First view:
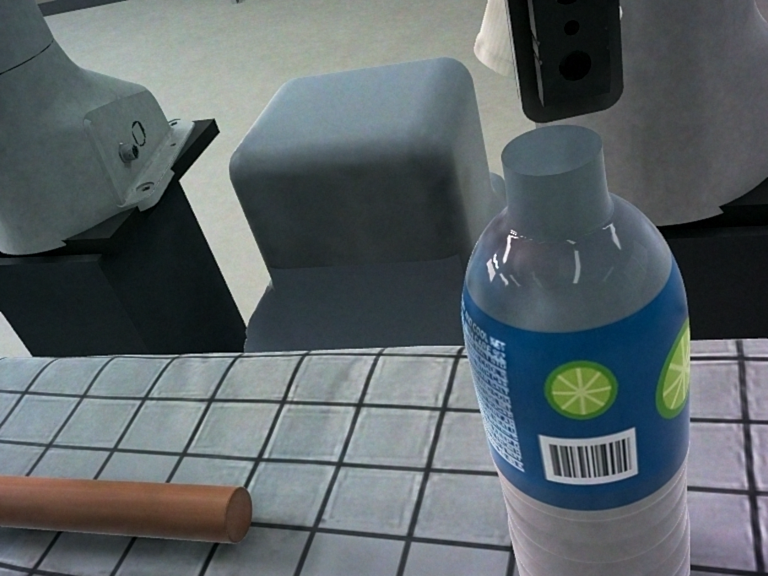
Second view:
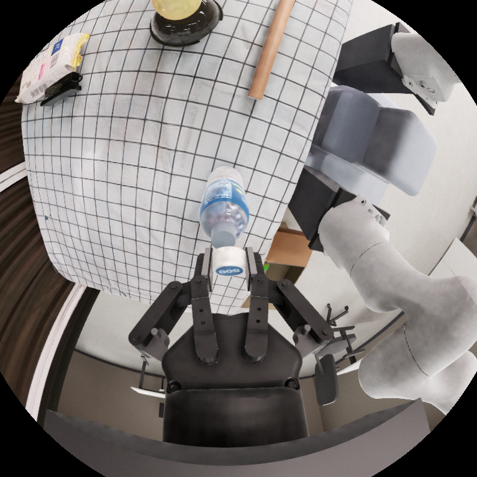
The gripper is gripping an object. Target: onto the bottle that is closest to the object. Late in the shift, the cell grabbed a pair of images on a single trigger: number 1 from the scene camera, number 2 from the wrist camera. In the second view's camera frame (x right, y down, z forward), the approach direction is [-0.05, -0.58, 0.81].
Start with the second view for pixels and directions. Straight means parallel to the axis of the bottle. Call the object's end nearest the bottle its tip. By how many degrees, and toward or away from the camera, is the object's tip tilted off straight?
24 degrees, toward the camera.
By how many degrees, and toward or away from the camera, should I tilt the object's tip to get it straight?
24 degrees, away from the camera.
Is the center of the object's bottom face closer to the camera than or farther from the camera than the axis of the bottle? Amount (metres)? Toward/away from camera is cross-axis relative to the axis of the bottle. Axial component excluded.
0.0002 m closer
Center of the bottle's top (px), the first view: [550, 148]
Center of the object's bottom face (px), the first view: [537, 63]
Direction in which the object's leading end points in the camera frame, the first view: [-0.17, 0.79, 0.59]
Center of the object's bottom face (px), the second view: [228, 254]
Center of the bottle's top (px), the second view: [223, 241]
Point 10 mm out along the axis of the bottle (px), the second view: [223, 247]
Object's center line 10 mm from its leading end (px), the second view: [229, 264]
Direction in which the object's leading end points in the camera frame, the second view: [-0.05, -0.86, 0.51]
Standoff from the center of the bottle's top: 0.0206 m
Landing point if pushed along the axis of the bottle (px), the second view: [228, 241]
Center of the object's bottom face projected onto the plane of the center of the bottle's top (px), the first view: [546, 139]
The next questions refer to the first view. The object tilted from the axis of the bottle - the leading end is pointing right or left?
Left
